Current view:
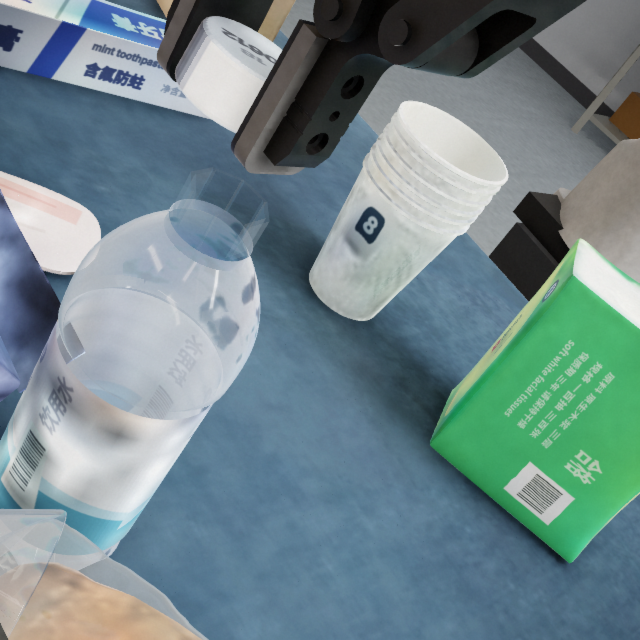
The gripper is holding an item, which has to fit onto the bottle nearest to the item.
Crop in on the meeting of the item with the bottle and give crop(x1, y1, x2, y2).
crop(0, 0, 300, 300)
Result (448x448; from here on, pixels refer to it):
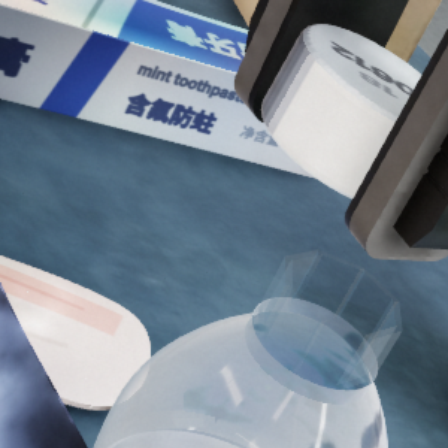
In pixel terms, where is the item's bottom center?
(339, 157)
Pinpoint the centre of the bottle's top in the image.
(344, 293)
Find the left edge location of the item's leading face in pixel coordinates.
(260, 105)
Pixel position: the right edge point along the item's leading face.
(415, 207)
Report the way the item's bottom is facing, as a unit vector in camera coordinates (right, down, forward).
[-0.54, 0.69, 0.47]
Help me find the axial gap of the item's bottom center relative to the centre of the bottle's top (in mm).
25.7 mm
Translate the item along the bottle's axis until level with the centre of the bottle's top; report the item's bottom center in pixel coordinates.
(277, 274)
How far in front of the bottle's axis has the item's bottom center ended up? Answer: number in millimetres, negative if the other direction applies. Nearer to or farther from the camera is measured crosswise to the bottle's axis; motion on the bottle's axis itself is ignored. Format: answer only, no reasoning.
6.3
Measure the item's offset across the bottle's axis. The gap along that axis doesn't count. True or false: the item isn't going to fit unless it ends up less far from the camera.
False
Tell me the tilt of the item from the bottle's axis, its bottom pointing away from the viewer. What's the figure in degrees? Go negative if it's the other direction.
-4
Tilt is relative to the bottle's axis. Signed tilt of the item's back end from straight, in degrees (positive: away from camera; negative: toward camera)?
+4°
